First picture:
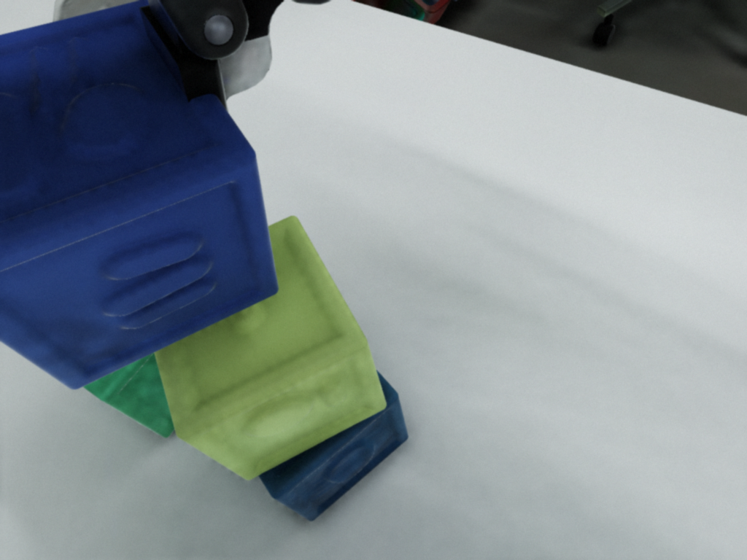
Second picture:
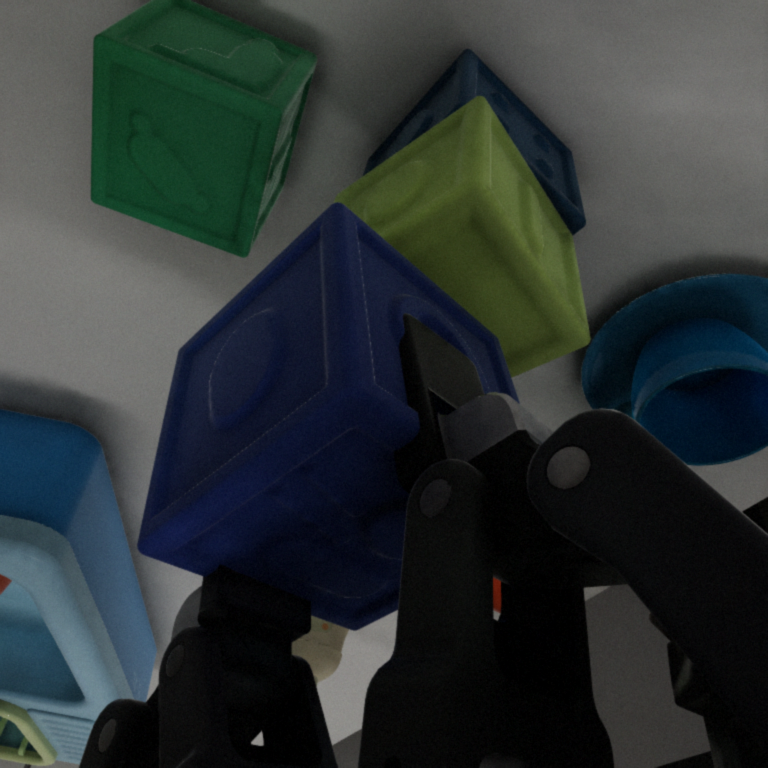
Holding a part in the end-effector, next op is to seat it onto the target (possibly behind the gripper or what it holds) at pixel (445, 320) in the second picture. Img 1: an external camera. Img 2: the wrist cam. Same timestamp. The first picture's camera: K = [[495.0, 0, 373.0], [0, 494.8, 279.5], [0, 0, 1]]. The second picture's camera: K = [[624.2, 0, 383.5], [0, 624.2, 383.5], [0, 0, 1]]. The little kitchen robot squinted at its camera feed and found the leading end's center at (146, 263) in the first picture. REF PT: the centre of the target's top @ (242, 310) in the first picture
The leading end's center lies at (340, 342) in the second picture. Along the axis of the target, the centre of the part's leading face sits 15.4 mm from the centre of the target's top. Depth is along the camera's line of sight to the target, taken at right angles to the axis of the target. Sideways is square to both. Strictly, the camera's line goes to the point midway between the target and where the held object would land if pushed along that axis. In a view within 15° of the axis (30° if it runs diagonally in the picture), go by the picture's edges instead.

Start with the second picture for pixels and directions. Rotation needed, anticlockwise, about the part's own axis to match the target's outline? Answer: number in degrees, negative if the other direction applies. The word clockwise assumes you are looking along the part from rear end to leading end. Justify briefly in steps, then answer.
Across its leading end, its midline runs from (267, 402) to (427, 272)
Matched to the target, that would run from (259, 397) to (434, 279)
So it's rolled about 5° anticlockwise
Final answer: -5

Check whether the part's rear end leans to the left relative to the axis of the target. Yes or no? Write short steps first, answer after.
Leading end at (340, 342)
50 mm back along its center line: (348, 525)
If it were straight, that would be at (292, 522)
The difference has a component of 56.1 px to the right
At about 5.61 px/mm, that's 56.1 / 5.61 = 10.0 mm
Its rear end leans asin(10.0 / 50) = 12° that way, so its leading end points to the left
Final answer: no
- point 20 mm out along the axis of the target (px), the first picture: (215, 271)
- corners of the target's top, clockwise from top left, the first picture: (134, 283), (295, 210), (368, 341), (174, 440)
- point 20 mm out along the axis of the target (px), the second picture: (440, 373)
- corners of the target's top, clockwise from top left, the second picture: (297, 294), (479, 179), (593, 345), (420, 420)
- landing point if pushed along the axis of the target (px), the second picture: (351, 303)
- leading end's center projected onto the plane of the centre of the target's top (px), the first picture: (172, 292)

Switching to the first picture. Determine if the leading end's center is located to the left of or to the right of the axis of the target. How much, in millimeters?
left, 12.4 mm

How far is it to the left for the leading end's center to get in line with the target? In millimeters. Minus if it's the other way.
-12.4
